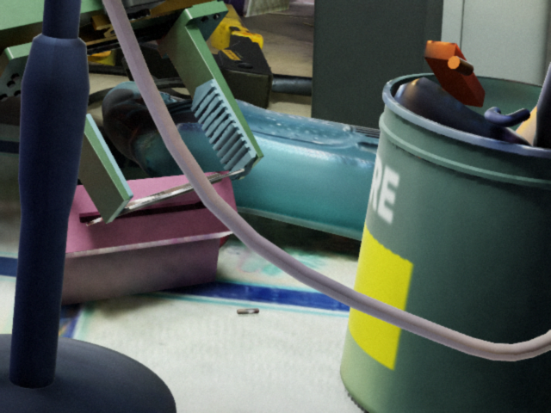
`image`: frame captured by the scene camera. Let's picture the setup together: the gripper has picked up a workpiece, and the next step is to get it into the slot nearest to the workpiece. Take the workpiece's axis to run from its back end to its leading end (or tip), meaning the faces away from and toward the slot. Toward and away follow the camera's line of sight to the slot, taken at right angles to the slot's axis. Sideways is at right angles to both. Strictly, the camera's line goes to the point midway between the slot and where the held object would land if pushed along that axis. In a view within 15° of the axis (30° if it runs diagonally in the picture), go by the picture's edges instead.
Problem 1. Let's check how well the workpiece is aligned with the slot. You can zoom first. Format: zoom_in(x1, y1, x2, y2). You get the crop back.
zoom_in(10, 90, 290, 370)
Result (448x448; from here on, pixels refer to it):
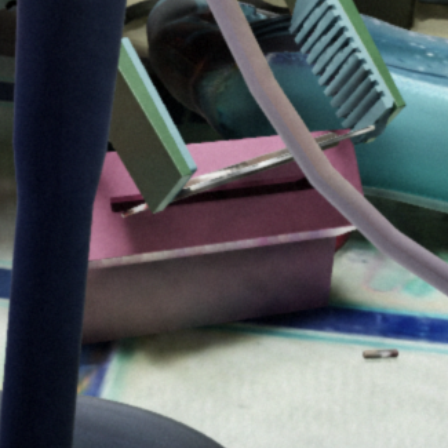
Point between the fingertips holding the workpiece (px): [281, 155]
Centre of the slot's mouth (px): [216, 193]

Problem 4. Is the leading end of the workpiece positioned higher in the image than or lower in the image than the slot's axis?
Higher

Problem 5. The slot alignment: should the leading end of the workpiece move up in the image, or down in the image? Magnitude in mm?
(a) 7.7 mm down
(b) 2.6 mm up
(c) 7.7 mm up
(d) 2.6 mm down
d

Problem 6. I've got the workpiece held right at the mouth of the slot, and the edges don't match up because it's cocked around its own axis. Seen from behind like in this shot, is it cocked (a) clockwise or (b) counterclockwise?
b

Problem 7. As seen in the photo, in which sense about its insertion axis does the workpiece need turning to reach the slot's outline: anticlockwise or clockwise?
clockwise
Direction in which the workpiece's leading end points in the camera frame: [-0.56, 0.20, 0.80]

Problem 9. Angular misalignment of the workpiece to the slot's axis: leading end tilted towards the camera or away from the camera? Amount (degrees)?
0°
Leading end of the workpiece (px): [216, 184]
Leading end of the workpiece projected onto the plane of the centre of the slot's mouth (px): [214, 184]
